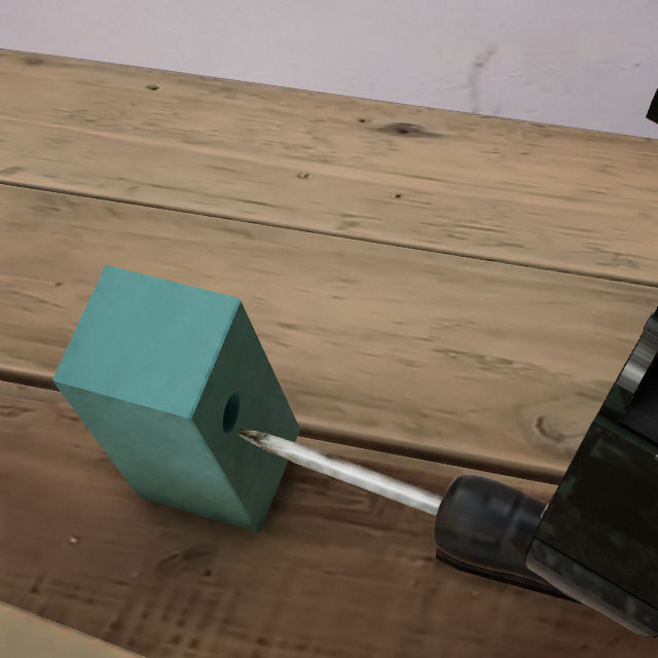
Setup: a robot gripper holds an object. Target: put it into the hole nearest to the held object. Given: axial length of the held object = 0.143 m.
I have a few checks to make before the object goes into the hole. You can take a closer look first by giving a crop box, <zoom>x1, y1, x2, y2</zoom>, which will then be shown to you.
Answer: <zoom>180, 350, 350, 520</zoom>
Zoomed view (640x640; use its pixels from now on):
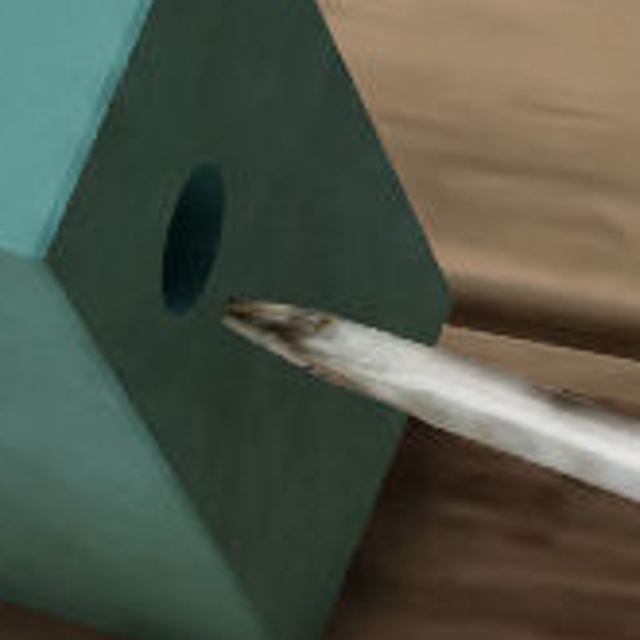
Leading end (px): (225,310)
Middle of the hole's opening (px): (193,239)
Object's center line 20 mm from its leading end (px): (513,417)
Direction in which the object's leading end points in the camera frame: [-0.88, -0.30, 0.37]
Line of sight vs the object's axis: 67 deg
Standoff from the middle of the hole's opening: 2.0 mm
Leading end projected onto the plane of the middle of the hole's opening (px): (195,301)
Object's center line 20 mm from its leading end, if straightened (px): (529,393)
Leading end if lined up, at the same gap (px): (223,247)
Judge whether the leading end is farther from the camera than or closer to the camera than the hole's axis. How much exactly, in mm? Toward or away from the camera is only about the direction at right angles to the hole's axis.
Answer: Farther, 3.4 mm
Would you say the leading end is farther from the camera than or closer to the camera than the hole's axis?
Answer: Farther
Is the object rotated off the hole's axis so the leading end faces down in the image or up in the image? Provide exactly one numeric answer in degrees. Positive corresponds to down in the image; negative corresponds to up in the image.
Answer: -5
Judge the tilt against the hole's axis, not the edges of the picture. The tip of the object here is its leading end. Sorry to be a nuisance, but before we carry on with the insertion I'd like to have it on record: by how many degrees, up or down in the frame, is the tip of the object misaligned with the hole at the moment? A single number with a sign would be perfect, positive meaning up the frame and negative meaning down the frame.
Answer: +5°
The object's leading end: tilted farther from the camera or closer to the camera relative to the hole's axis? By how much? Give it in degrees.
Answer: Farther, 4 deg
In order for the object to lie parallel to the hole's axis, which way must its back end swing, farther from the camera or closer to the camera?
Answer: Farther
